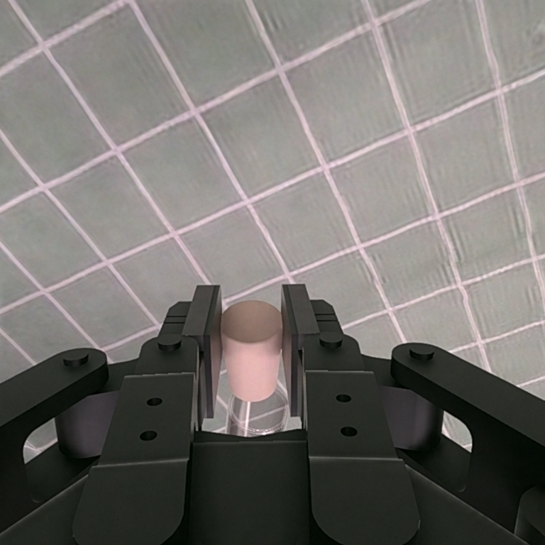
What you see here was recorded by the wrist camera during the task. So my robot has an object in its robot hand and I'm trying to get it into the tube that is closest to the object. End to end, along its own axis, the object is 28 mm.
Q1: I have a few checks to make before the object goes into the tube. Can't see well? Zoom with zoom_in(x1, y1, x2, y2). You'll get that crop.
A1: zoom_in(140, 320, 300, 480)
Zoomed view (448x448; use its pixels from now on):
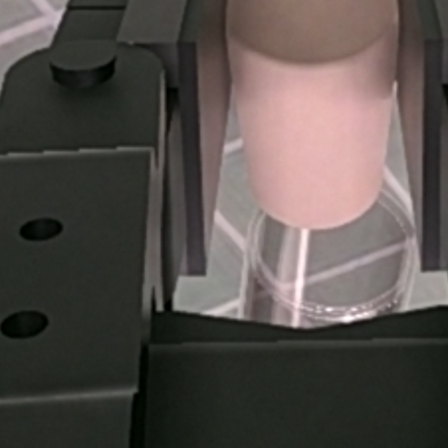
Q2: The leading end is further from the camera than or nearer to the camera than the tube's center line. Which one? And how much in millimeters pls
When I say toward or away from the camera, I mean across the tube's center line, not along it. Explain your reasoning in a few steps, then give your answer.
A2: Leading end at [316, 178], tube at [333, 240]
Gap along the axis ≈ 1.2 mm
Pushed straight in, it lands at [315, 184]
Its miss has a component of 51.6 px further from the camera
Scale that way ≈ 6.92 px/mm
Offset = 51.6 / 6.92 = 7.5 mm
=> 7.5 mm further
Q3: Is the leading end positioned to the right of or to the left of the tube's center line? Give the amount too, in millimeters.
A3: 3.1 mm left
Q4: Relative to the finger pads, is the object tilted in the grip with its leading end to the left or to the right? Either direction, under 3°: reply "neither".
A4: neither
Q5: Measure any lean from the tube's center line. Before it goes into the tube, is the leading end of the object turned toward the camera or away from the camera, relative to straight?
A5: away
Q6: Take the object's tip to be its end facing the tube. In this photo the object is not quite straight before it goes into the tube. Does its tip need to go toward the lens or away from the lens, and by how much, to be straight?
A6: Toward the lens, 2°
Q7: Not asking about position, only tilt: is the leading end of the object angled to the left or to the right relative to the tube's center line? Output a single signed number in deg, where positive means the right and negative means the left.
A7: 7
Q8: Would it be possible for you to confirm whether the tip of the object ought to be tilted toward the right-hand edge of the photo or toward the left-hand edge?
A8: It ought to be tilted toward the left-hand edge.
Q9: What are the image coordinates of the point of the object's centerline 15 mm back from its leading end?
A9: [314, 87]
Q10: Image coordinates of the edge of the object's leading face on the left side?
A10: [249, 172]
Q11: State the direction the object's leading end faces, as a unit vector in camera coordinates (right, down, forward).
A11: [-0.01, 0.78, 0.62]
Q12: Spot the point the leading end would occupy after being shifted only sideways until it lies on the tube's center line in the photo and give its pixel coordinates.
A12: [334, 233]
